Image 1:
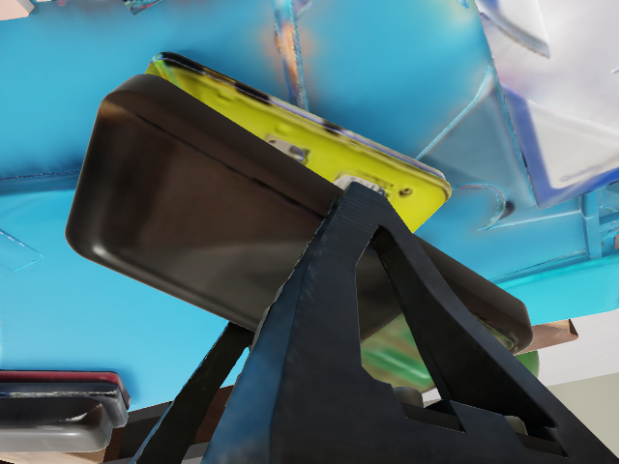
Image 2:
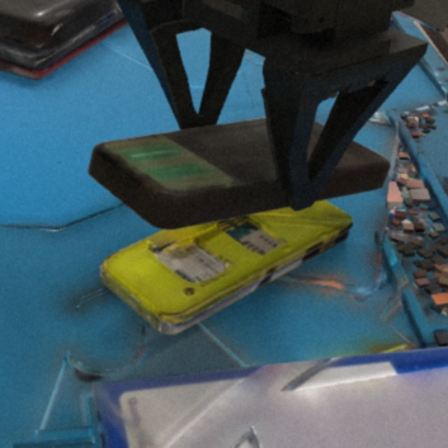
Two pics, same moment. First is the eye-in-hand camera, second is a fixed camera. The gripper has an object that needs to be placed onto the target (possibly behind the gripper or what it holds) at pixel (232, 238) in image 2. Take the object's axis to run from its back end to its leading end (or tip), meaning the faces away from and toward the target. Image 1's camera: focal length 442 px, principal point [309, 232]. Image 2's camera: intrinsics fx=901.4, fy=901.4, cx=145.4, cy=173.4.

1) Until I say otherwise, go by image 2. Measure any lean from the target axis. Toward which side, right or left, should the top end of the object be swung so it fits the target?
left
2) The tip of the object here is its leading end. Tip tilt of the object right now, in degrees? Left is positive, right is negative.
+7°
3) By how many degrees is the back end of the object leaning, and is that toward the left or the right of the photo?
7°, toward the right.
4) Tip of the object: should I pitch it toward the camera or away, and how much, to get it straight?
Away, 10°
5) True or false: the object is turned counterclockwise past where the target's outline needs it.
False
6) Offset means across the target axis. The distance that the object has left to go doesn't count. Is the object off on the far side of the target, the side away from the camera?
No
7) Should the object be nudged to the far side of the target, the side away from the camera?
Yes
